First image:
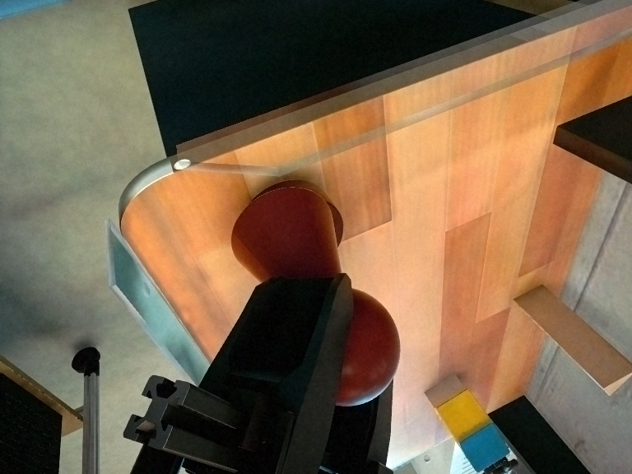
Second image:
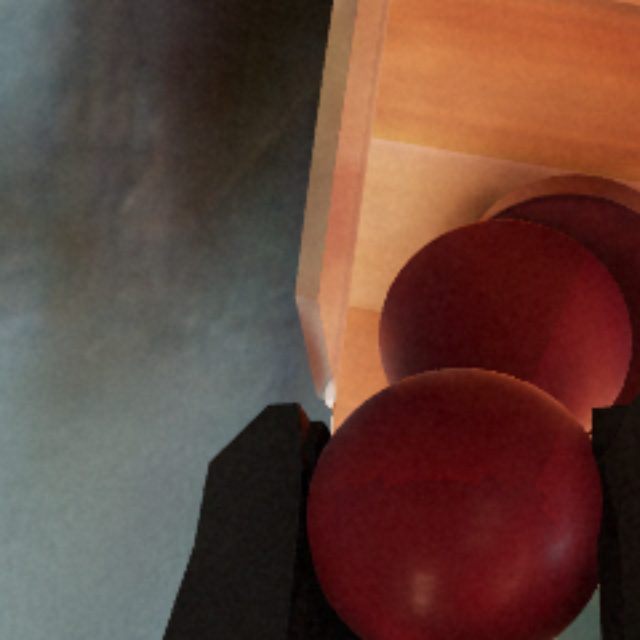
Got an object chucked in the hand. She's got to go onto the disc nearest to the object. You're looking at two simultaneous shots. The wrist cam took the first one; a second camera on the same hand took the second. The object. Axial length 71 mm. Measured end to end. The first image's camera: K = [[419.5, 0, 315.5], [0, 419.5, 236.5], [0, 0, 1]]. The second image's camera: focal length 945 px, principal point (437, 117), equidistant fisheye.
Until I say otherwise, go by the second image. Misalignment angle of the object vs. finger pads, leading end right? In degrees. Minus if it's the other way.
0
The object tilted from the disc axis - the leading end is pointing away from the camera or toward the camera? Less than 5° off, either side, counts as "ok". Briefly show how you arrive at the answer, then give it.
Leading end at (504, 340)
50 mm back along its center line: (467, 498)
If it were straight, that would be at (472, 497)
The difference has a component of 1.8 px away from the camera
At about 8.08 px/mm, that's 1.8 / 8.08 = 0.2 mm
Its rear end leans asin(0.2 / 50) = 0° that way
So: ok
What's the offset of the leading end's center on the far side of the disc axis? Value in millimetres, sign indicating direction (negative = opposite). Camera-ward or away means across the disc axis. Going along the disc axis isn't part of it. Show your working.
The second image: leading end at (504, 340), disc at (565, 322)
The first image: leading end at (282, 231), disc at (297, 242)
Let g be the gap along the axis, d the offset away from the second image's camera, and s the offset to the right in the second image
s ≈ -9.1 mm
In the second image it looks 2.8 mm out along the axis: 0.32 g + 0.94 d + 0.09 s = 2.8
In the first image it looks -6.4 mm out along the axis: 0.69 g - 0.07 d + 0.72 s = -6.4
Solving: g = 0.6 mm, d = 3.6 mm
So: 3.6
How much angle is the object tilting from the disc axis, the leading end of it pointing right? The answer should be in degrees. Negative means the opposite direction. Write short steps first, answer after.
Leading end at (504, 340)
50 mm back along its center line: (467, 498)
If it were straight, that would be at (472, 497)
The difference has a component of 5.5 px left
At about 9.52 px/mm, that's 5.5 / 9.52 = 0.6 mm
Its rear end leans asin(0.6 / 50) = 1° that way, so its leading end points right
So: 1
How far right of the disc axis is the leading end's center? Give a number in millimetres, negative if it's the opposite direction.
-9.1
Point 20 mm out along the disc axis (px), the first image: (317, 276)
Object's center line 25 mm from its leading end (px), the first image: (306, 275)
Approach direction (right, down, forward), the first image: [-0.37, -0.59, 0.71]
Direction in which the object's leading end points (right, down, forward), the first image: [-0.37, -0.59, 0.72]
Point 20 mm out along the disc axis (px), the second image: (565, 369)
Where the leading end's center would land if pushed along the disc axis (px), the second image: (505, 339)
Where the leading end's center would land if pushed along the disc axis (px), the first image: (282, 230)
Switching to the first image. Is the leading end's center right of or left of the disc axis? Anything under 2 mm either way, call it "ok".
Left
